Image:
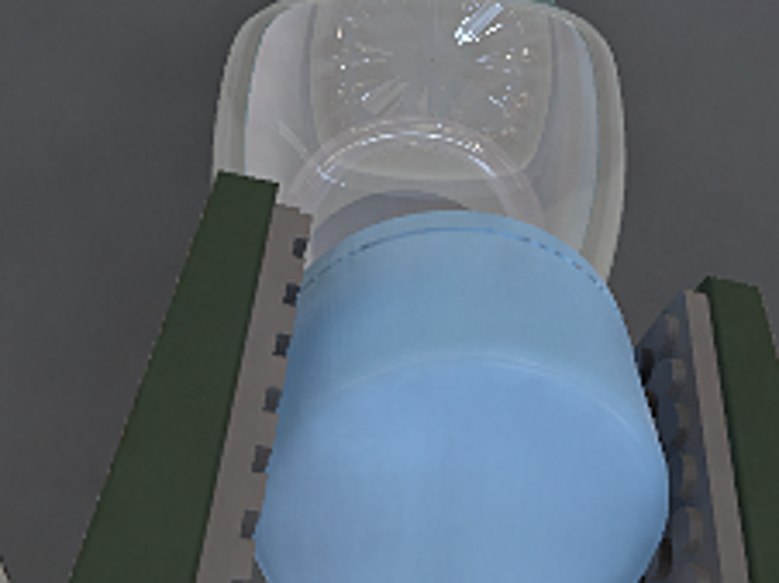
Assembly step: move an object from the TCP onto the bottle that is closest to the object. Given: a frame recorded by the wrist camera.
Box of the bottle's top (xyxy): [277, 118, 544, 372]
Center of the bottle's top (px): (411, 248)
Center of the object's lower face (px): (447, 362)
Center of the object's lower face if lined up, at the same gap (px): (395, 392)
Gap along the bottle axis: 38 mm
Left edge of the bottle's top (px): (274, 240)
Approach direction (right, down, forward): [0.01, -0.22, 0.98]
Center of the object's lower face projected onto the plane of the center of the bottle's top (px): (448, 227)
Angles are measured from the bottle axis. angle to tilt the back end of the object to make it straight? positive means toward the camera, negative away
+12.8°
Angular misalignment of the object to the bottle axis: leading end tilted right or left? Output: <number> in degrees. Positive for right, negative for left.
-4.0
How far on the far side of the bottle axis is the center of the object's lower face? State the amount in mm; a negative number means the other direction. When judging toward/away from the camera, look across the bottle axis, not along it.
-3
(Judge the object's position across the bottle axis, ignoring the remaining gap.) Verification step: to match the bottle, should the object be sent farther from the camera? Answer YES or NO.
YES
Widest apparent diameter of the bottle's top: 272 px
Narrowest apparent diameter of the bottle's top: 254 px
